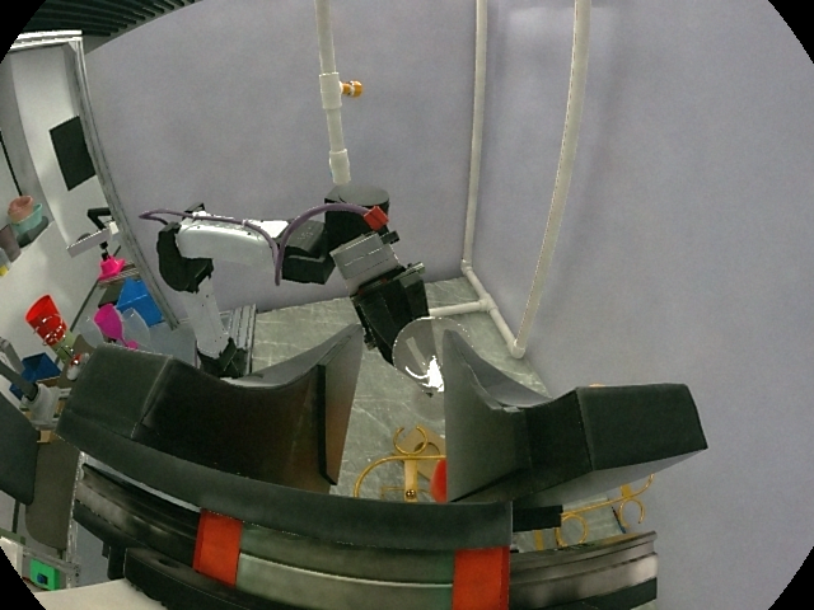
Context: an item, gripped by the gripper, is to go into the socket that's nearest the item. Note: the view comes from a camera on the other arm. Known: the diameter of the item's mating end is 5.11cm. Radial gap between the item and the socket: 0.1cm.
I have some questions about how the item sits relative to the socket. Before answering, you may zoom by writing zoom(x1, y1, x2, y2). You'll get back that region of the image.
zoom(270, 260, 530, 520)
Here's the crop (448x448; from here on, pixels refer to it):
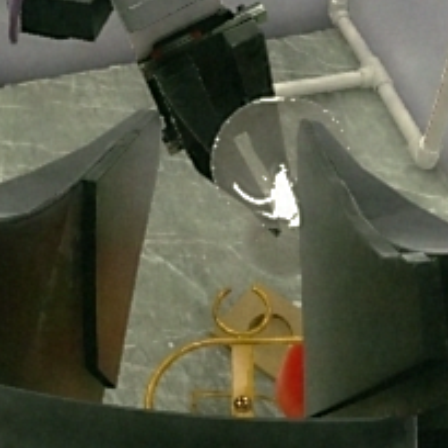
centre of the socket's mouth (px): (269, 333)
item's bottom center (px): (281, 252)
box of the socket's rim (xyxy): [246, 312, 291, 353]
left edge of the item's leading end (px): (252, 248)
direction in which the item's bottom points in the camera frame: [0.07, 0.49, 0.87]
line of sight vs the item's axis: 11°
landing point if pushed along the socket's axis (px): (267, 344)
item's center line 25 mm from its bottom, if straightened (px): (284, 237)
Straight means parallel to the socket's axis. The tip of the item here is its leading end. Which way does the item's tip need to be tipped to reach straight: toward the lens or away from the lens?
Toward the lens, by 19°.
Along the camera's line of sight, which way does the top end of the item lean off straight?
Toward the camera
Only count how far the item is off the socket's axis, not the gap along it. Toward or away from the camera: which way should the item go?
Away from the camera
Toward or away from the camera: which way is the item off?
Toward the camera
